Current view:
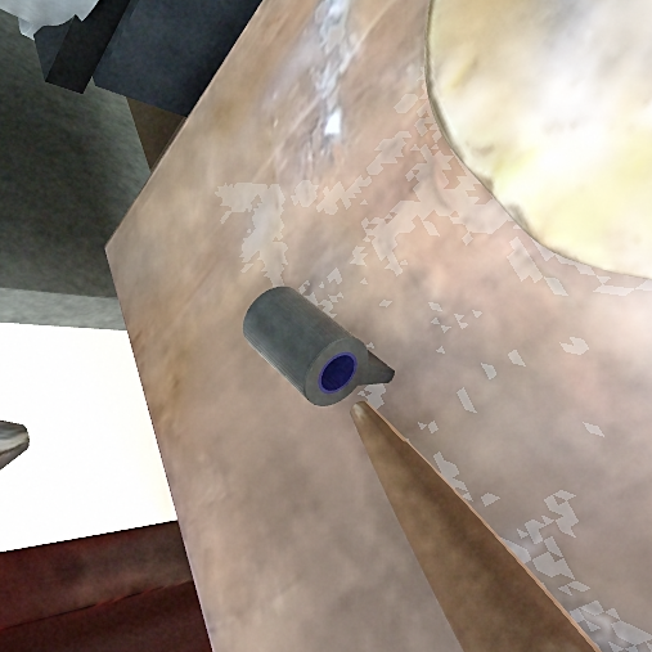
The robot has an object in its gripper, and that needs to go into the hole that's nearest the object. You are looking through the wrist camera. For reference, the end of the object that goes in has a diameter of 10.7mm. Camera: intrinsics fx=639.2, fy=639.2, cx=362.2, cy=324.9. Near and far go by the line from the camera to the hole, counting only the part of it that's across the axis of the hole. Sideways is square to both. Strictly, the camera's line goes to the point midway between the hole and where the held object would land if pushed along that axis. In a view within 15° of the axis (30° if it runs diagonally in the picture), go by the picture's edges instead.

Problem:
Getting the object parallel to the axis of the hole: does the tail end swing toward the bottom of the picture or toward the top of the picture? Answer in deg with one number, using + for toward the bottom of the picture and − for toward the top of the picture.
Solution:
-11
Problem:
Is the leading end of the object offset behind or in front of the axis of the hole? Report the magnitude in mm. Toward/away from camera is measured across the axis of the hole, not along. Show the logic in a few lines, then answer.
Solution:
Leading end at (358, 406), hole at (337, 373)
Gap along the axis ≈ 12.1 mm
Pushed straight in, it lands at (333, 384)
Its miss has a component of 4.5 px away from the viewer
Scale that way ≈ 2.03 px/mm
Offset = 4.5 / 2.03 = 2.2 mm
Answer: 2.2 mm behind
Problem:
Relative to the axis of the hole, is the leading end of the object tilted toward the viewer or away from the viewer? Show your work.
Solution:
If it were straight, the object would be seen about 55° from end-on
It's seen about 51° from end-on
Its tail end leans 55 - 51 = 4° toward the viewer, so its leading end points away from the viewer
Answer: away
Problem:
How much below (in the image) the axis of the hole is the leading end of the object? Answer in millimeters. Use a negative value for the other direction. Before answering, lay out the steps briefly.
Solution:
Leading end at (358, 406), hole at (337, 373)
Gap along the axis ≈ 12.1 mm
Pushed straight in, it lands at (333, 384)
Its miss has a component of 11.7 px toward the bottom of the picture
Scale that way ≈ 3.32 px/mm
Offset = 11.7 / 3.32 = 3.5 mm
Answer: 3.5
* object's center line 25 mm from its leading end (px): (400, 467)
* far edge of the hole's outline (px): (347, 381)
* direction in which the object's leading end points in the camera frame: [-0.45, -0.55, 0.70]
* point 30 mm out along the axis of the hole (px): (403, 429)
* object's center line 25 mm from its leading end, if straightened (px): (415, 457)
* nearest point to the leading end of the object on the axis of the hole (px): (362, 394)
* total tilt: 12 degrees
